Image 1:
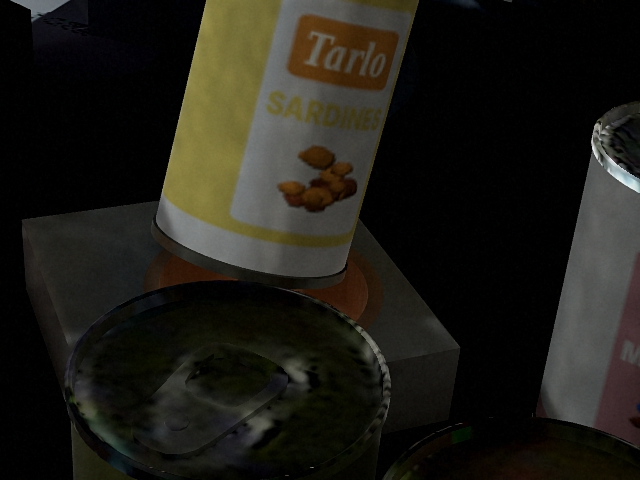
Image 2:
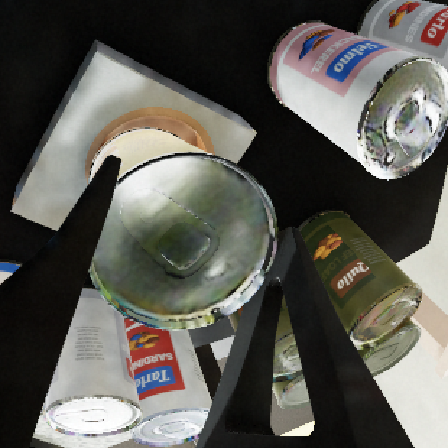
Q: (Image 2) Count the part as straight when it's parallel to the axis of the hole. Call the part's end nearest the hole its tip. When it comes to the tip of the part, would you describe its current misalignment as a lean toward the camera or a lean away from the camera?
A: Away
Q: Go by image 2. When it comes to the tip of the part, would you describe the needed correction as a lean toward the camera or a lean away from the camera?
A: Toward
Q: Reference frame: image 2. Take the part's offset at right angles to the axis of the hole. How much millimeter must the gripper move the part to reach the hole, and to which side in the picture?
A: 4.8 mm to the right
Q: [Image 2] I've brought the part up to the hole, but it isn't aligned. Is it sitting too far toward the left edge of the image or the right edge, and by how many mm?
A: The left edge, 4.8 mm
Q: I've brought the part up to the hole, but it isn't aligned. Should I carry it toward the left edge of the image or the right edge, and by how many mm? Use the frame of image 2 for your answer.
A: The right edge, 4.8 mm
